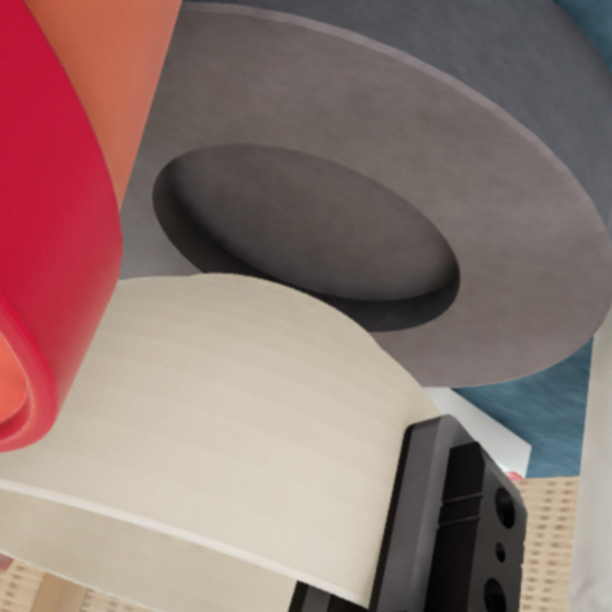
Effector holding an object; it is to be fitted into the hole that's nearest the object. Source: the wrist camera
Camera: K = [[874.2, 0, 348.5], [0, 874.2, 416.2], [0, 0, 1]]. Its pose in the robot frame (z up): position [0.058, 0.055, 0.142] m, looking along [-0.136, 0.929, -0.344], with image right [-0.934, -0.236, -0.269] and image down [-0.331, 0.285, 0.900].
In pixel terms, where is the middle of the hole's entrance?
(304, 251)
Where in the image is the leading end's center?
(276, 337)
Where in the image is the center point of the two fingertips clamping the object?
(424, 488)
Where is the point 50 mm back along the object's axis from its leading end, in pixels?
(199, 550)
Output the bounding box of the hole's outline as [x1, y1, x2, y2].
[153, 143, 460, 331]
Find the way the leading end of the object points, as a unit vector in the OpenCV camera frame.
[0.28, -0.89, 0.35]
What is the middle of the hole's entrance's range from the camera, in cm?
22.6 cm
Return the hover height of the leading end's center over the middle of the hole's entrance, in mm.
32.4 mm
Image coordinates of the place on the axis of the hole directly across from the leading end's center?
(266, 364)
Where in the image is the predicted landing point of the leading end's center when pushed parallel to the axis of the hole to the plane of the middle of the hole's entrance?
(317, 218)
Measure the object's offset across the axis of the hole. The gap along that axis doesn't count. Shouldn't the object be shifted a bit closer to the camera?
No
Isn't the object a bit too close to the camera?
Yes
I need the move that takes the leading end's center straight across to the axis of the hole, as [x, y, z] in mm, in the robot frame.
[-0.3, 16.9, 0.0]
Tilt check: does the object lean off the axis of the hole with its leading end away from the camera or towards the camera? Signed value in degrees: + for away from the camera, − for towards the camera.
0
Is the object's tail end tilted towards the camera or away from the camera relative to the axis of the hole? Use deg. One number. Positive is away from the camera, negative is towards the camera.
0
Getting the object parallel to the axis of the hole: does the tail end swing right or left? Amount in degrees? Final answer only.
right, 1°
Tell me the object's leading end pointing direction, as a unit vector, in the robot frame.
[-0.01, 0.01, -1.00]
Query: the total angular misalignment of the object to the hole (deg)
1°
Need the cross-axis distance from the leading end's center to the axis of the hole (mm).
16.9 mm
